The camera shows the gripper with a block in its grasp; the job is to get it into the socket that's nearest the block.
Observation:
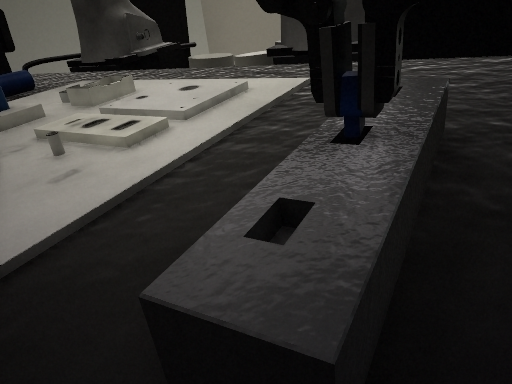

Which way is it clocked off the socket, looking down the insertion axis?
Counterclockwise
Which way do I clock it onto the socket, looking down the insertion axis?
Clockwise
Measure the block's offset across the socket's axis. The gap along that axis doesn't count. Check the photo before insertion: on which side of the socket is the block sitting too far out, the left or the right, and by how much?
The right, 1.4 mm
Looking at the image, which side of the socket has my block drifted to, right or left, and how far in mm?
Right, 1.4 mm
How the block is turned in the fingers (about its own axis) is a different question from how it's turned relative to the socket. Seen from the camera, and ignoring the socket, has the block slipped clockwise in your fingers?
No
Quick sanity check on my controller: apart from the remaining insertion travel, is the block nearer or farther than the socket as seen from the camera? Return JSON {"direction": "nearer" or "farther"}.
{"direction": "farther"}
